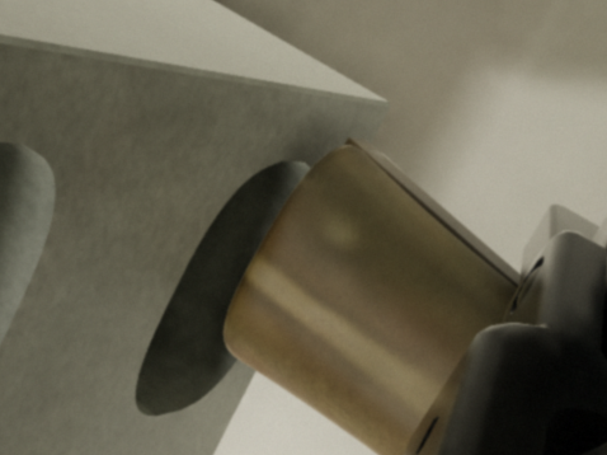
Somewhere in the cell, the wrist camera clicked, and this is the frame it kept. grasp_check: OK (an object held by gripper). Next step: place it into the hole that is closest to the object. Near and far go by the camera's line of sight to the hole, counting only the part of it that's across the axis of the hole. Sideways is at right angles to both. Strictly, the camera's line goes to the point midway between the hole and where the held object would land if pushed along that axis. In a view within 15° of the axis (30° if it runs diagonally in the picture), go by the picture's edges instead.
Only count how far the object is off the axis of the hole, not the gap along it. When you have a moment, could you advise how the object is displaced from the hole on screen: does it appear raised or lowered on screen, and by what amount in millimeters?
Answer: Raised, 9.8 mm
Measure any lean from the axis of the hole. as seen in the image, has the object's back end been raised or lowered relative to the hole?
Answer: it's been lowered.
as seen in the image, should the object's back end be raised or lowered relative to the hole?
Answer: it should be raised.
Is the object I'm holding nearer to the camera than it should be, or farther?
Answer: It's farther than it should be.
